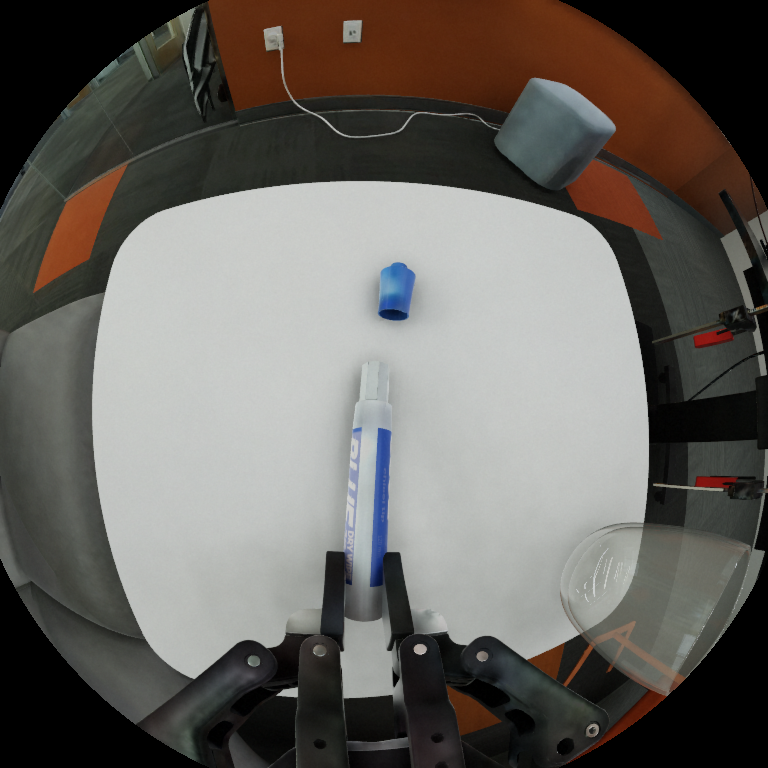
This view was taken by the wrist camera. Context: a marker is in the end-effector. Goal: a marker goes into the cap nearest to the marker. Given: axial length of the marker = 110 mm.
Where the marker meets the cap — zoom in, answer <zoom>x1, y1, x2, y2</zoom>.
<zoom>270, 260, 490, 480</zoom>
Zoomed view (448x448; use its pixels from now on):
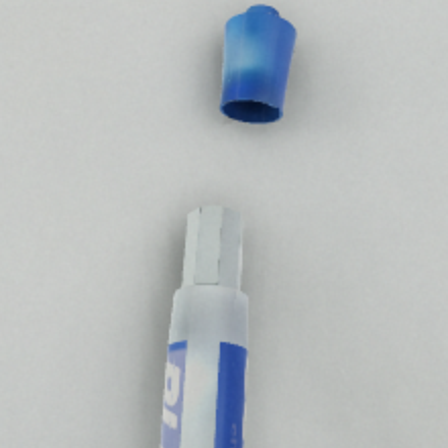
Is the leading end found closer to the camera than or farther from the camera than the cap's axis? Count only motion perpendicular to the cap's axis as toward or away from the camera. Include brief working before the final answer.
Leading end at (216, 218), cap at (251, 111)
Gap along the axis ≈ 28.4 mm
Pushed straight in, it lands at (231, 104)
Its miss has a component of 5.2 px closer to the camera
Scale that way ≈ 1.57 px/mm
Offset = 5.2 / 1.57 = 3.3 mm
Final answer: closer
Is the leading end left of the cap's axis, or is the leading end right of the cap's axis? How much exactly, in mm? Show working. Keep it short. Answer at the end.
Leading end at (216, 218), cap at (251, 111)
Gap along the axis ≈ 28.4 mm
Pushed straight in, it lands at (231, 104)
Its miss has a component of 20.9 px left
Scale that way ≈ 4.11 px/mm
Offset = 20.9 / 4.11 = 5.1 mm
Final answer: 5.1 mm left
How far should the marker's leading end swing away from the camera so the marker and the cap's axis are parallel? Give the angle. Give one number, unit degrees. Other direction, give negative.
-14
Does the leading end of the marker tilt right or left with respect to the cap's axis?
left
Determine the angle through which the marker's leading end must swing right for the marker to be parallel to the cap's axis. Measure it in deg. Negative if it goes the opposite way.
3
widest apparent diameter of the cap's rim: 58 px
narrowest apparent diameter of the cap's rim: 22 px
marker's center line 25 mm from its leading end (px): (209, 324)
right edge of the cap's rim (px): (279, 115)
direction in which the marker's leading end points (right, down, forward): [0.05, -0.92, 0.38]
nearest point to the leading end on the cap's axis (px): (237, 224)
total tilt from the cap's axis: 14°
